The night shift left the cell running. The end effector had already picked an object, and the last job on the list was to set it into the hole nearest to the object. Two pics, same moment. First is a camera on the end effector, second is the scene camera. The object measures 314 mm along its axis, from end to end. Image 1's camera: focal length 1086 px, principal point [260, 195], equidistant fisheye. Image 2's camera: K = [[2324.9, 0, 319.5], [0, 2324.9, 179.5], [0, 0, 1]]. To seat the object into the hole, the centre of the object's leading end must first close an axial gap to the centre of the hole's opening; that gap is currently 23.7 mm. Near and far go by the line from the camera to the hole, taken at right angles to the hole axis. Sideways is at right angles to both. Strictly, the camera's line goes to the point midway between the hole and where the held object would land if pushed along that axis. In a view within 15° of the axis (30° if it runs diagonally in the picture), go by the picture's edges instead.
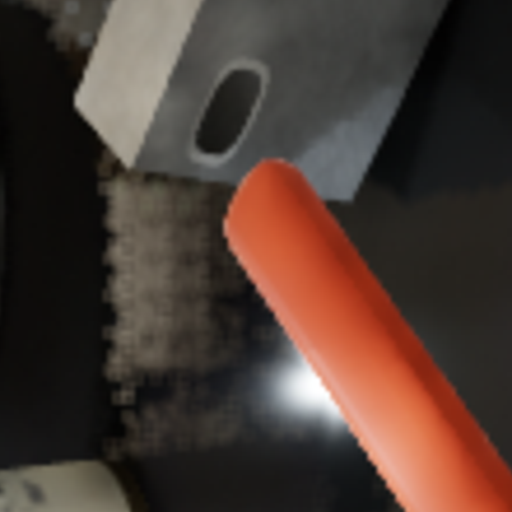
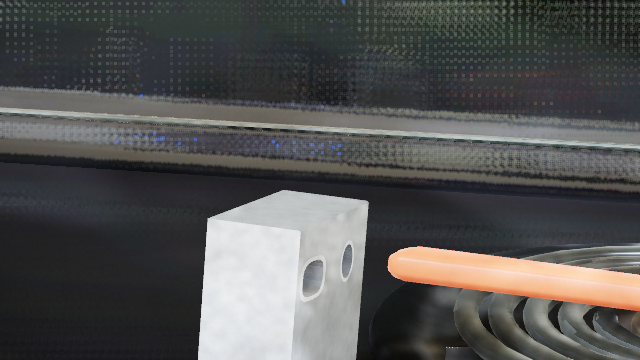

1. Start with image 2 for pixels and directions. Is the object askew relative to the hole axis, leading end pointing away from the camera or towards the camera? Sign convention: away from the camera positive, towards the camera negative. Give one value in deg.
8
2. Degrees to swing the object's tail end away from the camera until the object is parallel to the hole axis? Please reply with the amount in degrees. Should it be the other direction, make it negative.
8
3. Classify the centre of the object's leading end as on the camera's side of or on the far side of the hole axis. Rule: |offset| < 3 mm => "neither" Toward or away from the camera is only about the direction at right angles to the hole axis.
Camera's side
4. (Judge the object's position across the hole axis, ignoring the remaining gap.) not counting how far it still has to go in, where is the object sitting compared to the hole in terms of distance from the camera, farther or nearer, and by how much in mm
nearer, 4.7 mm
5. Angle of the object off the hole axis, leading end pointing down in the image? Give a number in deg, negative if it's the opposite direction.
0
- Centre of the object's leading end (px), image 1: [250, 186]
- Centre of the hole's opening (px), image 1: [228, 112]
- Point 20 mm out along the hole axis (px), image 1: [285, 166]
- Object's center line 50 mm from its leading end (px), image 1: [403, 413]
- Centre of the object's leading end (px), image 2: [393, 261]
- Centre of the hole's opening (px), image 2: [313, 278]
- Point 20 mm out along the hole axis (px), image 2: [381, 287]
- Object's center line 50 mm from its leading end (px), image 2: [566, 283]
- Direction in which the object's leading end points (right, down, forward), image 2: [-0.90, -0.10, 0.43]
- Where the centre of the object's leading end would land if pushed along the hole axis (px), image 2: [311, 250]
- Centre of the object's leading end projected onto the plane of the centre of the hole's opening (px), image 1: [184, 120]
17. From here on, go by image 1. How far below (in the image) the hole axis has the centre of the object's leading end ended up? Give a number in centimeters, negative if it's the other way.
0.65
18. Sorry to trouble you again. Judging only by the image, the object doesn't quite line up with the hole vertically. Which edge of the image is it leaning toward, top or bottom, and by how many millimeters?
Bottom, 6.5 mm
